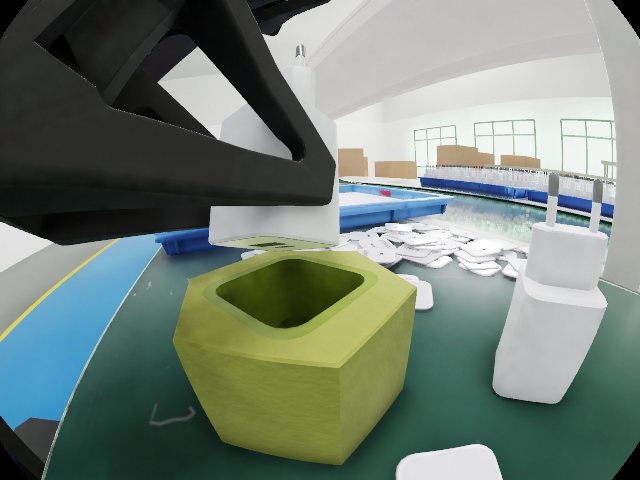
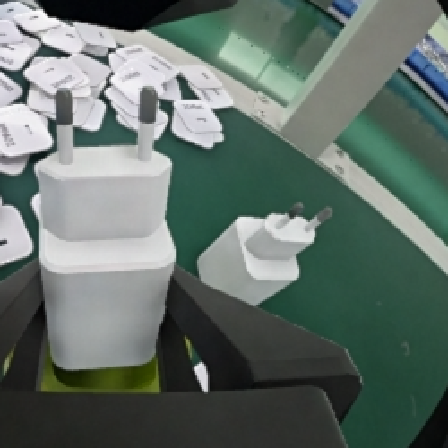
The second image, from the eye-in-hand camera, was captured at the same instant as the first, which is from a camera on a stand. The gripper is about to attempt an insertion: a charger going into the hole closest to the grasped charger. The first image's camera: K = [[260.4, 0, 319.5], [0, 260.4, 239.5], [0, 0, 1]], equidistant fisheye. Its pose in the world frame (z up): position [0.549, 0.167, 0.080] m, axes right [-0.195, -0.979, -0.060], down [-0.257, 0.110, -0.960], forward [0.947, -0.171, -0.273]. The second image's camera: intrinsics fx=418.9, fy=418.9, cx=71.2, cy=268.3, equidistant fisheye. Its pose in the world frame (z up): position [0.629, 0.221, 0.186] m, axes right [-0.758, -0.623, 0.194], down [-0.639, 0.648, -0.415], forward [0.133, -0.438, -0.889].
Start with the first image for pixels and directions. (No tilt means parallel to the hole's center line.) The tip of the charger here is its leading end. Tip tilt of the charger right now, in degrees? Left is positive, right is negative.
+7.1°

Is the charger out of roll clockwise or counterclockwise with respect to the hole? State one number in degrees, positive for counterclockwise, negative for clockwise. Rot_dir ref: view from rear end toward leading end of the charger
+2.3

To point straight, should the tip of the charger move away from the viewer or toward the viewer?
away

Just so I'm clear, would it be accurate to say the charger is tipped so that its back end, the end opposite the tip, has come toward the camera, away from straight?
No

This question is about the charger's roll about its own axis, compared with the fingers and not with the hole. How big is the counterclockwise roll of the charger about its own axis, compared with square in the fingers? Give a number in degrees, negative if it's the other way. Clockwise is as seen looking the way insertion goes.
+5.9

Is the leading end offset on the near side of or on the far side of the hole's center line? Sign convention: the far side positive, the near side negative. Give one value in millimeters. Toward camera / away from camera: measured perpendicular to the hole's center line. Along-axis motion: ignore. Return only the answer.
+3.9

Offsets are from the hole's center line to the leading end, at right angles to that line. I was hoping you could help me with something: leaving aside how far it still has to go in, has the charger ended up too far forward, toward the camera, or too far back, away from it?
back

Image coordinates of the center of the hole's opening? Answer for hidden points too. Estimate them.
(288, 284)

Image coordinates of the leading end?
(273, 245)

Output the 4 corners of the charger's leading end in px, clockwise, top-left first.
(202, 244), (266, 234), (347, 246), (277, 252)

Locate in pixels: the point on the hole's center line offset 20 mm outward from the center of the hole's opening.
(282, 221)

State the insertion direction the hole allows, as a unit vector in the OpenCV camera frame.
[0.06, 0.96, 0.27]

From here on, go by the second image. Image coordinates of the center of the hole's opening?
(105, 336)

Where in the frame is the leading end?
(100, 326)

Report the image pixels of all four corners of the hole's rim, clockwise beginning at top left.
(54, 283), (151, 292), (156, 389), (51, 386)

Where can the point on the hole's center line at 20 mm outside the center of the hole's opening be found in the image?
(122, 319)

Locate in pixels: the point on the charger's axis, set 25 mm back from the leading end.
(102, 273)

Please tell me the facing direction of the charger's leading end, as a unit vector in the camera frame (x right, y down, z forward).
[0.03, 0.71, 0.71]

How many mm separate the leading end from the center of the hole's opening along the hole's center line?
11.9 mm

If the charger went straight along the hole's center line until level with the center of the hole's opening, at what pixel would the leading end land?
(91, 336)

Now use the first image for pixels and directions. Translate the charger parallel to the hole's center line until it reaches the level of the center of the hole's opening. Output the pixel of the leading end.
(277, 280)

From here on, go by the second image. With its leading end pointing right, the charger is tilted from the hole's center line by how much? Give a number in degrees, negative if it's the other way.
+12.1
